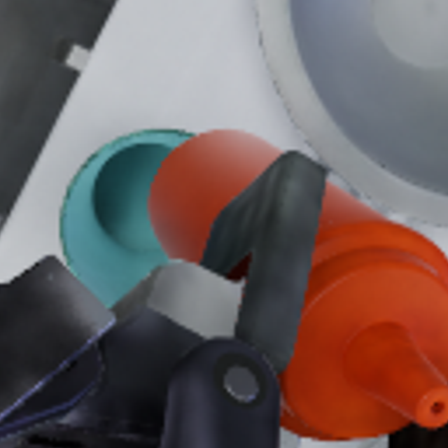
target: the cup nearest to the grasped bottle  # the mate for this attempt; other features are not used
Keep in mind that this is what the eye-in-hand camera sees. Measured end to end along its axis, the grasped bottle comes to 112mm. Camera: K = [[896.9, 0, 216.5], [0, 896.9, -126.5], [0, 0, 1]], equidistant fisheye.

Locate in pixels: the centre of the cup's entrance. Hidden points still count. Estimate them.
(161, 228)
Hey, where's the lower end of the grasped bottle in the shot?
(222, 201)
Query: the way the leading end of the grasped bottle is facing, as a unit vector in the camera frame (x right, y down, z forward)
[-0.22, 0.11, 0.97]
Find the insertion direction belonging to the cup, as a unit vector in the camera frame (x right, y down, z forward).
[-0.12, 0.24, 0.96]
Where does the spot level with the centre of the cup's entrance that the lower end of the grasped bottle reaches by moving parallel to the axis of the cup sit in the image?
(218, 197)
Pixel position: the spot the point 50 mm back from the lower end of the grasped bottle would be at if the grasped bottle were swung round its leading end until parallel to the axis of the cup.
(258, 233)
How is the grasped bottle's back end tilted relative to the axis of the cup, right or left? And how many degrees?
Right, 6 deg
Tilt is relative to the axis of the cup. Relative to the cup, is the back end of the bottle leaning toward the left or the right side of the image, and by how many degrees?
Toward the right side, 6 degrees
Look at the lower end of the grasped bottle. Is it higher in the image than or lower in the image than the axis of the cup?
Higher
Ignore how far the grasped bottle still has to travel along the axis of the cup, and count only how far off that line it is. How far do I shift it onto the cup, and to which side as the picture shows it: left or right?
13.5 mm to the left
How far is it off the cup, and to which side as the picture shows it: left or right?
13.5 mm to the right
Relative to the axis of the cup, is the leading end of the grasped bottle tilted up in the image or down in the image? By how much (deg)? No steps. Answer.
Up, 7 deg
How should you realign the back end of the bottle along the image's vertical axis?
Tilt it up
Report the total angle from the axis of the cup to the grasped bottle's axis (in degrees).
9 deg
